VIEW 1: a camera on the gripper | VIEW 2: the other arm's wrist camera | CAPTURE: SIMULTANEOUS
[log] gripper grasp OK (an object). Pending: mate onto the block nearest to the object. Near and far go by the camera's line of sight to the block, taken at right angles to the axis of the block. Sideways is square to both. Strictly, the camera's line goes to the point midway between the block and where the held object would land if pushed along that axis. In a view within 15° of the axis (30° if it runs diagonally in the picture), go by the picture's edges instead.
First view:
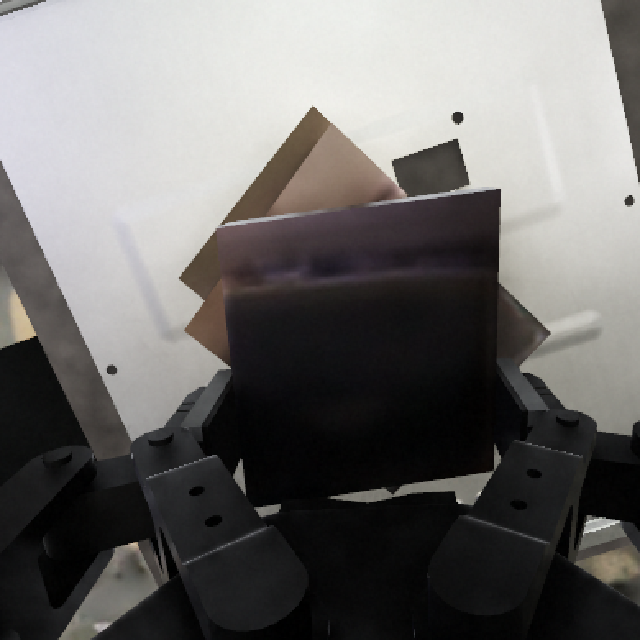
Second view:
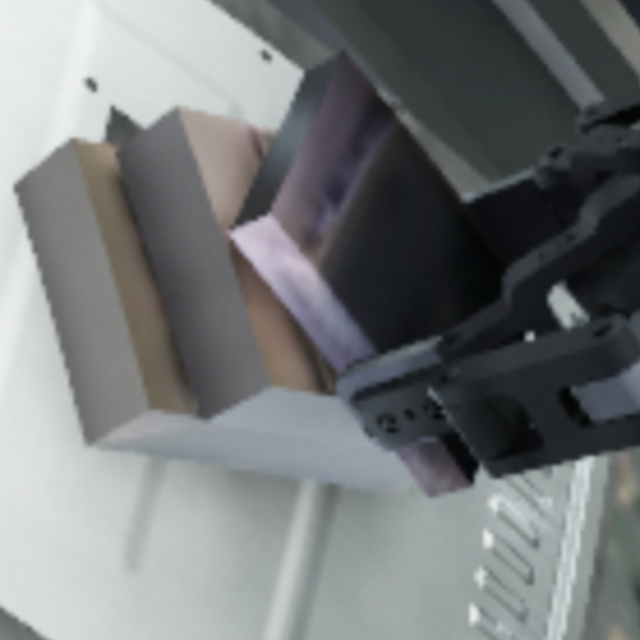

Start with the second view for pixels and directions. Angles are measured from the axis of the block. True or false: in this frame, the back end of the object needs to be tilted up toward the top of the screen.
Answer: True
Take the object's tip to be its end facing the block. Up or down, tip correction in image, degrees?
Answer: Down 5°
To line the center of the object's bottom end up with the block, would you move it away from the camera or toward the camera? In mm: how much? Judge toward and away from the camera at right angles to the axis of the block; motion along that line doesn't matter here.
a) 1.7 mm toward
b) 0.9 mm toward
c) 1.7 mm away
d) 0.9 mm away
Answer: b
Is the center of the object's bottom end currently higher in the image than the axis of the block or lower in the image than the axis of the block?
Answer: Lower
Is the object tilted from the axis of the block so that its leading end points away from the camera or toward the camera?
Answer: Toward
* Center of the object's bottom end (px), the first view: (363, 343)
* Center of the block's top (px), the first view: (364, 325)
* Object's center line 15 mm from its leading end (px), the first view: (363, 361)
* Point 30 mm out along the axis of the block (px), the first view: (363, 349)
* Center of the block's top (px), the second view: (349, 269)
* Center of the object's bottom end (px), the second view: (371, 279)
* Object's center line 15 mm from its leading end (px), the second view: (410, 263)
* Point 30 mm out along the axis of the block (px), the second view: (421, 227)
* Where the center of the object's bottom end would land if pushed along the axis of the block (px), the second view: (361, 284)
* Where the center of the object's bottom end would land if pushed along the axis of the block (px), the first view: (363, 340)
